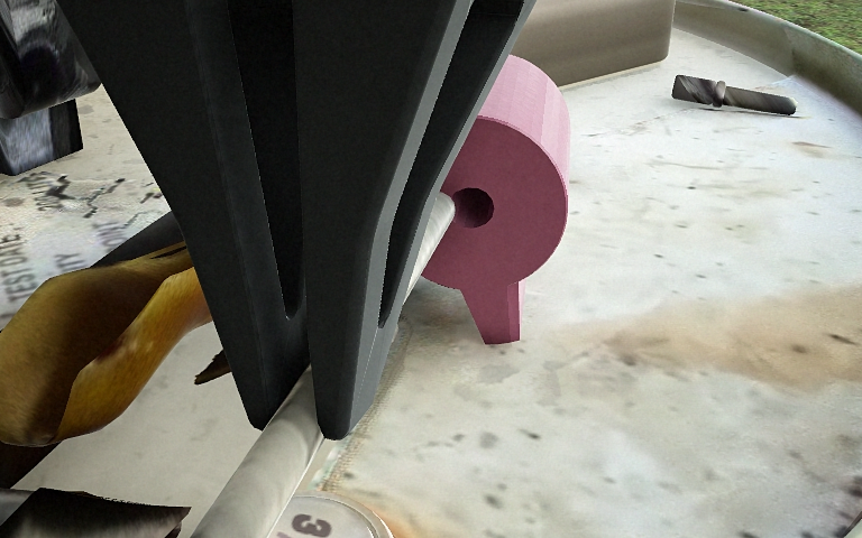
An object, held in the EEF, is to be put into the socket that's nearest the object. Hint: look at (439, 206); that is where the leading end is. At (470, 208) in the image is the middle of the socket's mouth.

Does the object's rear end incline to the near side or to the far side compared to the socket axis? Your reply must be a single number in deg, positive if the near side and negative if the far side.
2
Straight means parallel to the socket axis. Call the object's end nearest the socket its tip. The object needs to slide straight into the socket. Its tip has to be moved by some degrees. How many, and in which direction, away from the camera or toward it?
2 degrees, toward the camera.
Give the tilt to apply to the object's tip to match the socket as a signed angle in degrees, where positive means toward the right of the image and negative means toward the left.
-7°
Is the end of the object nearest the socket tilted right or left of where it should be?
right
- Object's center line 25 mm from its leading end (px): (407, 251)
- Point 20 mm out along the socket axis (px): (460, 250)
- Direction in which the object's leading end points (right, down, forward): [0.25, -0.40, 0.88]
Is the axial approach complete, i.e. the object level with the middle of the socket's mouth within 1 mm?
Yes
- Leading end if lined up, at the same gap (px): (470, 209)
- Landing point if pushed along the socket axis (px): (439, 205)
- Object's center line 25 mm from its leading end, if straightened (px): (423, 259)
